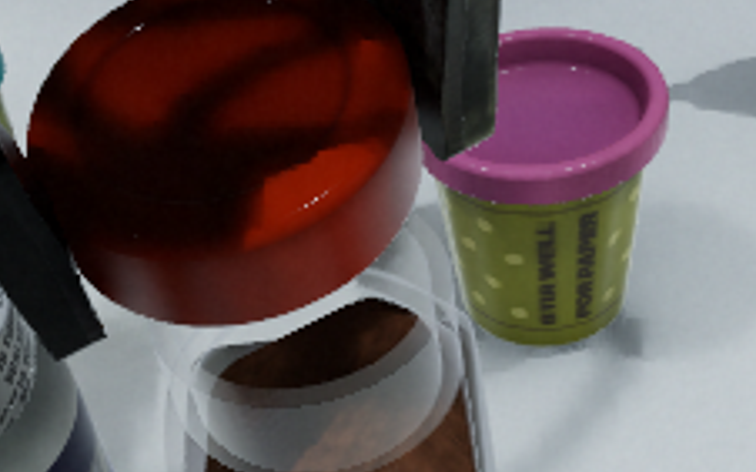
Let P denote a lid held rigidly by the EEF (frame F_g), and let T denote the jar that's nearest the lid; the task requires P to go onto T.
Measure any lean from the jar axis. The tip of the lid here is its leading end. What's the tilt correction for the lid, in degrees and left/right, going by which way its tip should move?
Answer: 2° left
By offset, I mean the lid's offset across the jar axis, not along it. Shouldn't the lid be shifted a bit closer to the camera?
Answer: Yes
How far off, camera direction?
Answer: 5.9 mm too far from the camera.
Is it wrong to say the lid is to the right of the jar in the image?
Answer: Yes
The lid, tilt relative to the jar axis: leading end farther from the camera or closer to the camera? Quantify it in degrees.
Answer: farther, 10°
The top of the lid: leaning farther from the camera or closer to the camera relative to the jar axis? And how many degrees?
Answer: closer, 10°
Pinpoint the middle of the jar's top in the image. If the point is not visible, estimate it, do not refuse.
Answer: (294, 285)
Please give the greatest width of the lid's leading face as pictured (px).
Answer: 372 px
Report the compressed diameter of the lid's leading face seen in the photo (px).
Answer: 273 px
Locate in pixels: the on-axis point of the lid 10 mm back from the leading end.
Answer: (217, 116)
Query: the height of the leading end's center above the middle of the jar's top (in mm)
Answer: 14.5 mm
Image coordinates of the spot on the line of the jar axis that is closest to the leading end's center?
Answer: (273, 196)
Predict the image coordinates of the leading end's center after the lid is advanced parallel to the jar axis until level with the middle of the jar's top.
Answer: (258, 261)
